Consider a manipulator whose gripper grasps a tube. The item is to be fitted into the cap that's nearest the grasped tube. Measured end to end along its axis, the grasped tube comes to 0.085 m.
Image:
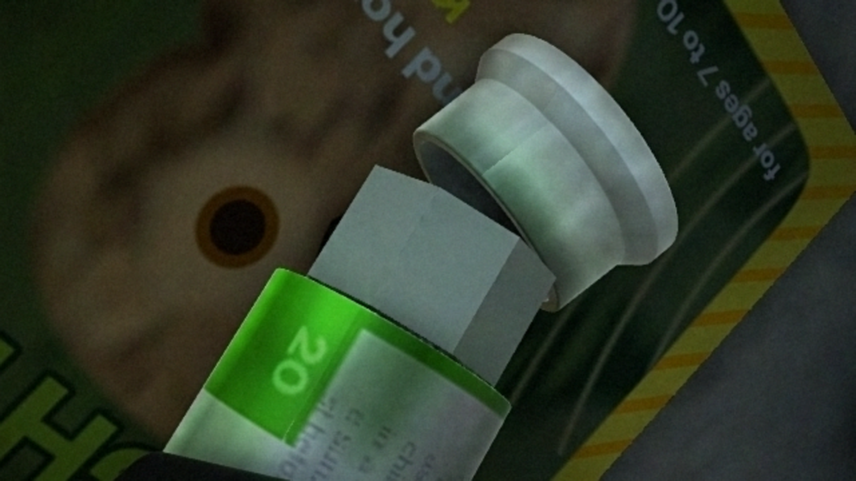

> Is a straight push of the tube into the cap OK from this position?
Not yet. Swing the tube's back end 21° up in the image, pivoting on its leading end. Shift the tube 1 mm down in the image and 17 mm farther from the camera. Then slide it straight in.
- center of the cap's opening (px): (483, 222)
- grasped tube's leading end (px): (458, 227)
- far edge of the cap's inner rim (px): (467, 234)
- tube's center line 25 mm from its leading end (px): (338, 430)
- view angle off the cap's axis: 77°
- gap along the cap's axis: 6 mm
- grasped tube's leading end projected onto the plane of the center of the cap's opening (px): (502, 193)
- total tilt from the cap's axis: 21°
